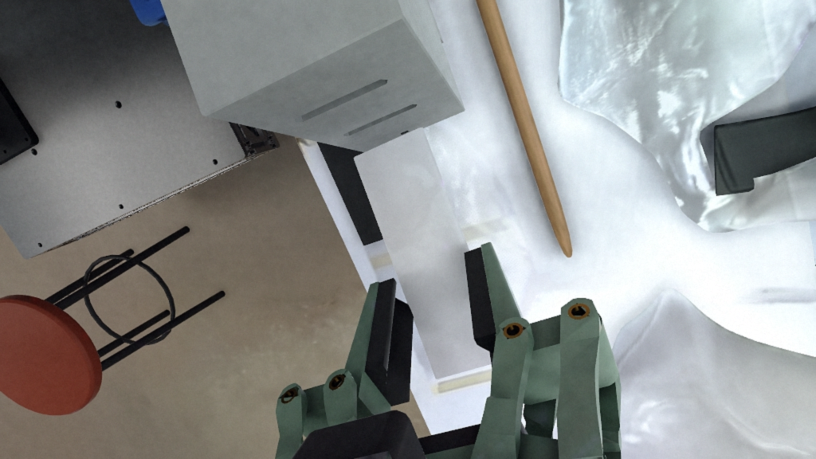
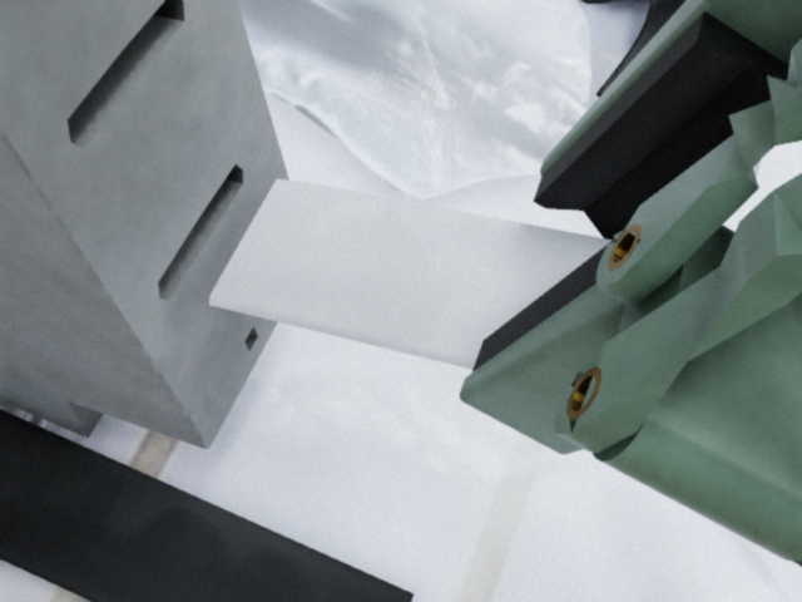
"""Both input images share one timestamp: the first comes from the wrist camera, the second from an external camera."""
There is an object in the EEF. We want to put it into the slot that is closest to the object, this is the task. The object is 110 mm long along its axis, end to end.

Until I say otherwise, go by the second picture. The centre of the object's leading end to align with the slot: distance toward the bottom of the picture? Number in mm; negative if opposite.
1
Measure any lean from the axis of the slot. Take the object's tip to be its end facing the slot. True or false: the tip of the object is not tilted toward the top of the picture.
True
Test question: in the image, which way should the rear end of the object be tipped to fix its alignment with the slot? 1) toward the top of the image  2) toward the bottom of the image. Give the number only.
2
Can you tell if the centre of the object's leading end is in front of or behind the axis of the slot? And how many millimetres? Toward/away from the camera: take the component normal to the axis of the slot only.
In front, 1 mm
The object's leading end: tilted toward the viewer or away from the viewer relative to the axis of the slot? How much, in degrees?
Away, 1°
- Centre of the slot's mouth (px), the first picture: (379, 120)
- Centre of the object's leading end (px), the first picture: (387, 143)
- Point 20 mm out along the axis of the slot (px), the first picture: (393, 161)
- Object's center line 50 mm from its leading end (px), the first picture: (425, 244)
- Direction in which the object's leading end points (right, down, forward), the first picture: [-0.35, -0.94, 0.04]
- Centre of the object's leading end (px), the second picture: (246, 238)
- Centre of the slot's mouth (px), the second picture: (202, 229)
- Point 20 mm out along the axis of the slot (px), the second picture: (283, 251)
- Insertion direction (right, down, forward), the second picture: [-0.93, -0.25, 0.27]
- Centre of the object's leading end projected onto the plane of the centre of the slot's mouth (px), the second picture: (202, 227)
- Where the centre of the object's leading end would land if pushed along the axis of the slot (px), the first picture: (379, 120)
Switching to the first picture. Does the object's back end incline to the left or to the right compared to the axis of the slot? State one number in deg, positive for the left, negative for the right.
-1
